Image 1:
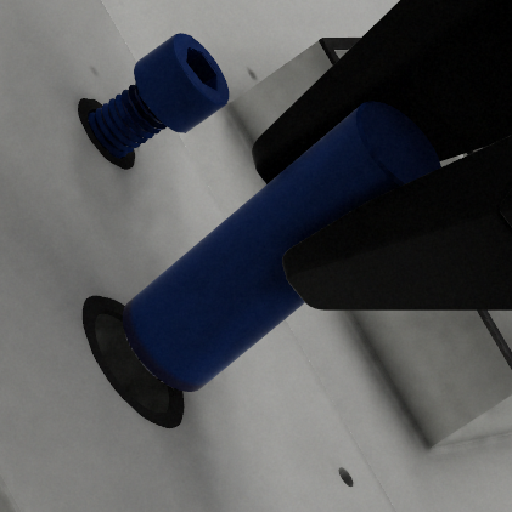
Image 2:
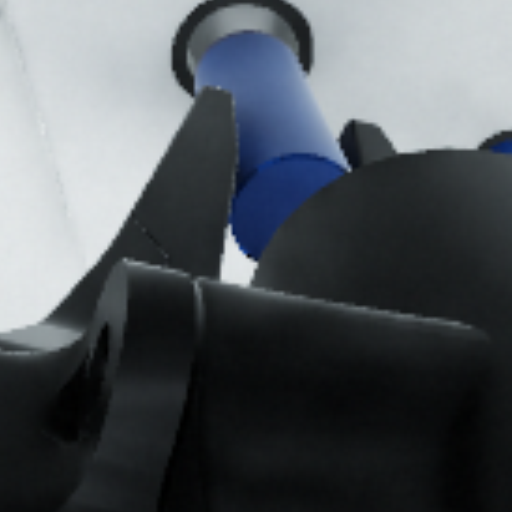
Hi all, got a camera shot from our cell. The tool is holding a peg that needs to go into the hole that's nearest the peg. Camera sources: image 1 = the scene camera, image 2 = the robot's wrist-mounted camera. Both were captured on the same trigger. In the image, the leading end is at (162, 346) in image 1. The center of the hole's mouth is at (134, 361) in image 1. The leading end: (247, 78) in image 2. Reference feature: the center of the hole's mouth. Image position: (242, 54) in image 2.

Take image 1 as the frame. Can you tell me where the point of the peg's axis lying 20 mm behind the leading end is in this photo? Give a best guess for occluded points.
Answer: (256, 268)

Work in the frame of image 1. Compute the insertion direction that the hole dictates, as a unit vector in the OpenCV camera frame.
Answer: [-0.74, 0.52, 0.43]

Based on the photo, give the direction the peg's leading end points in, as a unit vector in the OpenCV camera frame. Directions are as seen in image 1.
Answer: [-0.63, 0.56, 0.53]

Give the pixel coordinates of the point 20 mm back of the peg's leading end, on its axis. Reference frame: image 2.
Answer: (264, 125)

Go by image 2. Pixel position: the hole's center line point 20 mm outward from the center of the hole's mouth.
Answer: (254, 116)

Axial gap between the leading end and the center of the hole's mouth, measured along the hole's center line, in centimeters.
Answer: 0.40 cm

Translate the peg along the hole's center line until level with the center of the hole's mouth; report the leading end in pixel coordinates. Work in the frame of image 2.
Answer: (245, 66)

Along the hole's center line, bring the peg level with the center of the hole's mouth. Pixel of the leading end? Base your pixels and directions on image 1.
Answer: (142, 361)

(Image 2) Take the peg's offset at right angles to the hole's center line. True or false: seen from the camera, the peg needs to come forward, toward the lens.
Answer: True

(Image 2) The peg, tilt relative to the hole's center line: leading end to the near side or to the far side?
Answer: far side

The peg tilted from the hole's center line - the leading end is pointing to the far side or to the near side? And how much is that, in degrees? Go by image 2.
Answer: 8° to the far side

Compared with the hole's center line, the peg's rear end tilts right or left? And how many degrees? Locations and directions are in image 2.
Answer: 3° right

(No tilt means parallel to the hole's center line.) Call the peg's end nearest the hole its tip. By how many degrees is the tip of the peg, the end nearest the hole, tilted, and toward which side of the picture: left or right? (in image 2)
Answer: 3° to the left

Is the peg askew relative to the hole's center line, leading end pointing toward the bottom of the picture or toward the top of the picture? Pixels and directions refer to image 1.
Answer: down

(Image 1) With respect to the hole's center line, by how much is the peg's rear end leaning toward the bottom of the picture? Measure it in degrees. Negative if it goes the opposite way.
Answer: -5

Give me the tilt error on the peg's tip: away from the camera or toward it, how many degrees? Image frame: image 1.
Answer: Away from the camera, 7°

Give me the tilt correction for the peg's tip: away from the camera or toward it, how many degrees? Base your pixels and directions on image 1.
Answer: Toward the camera, 7°
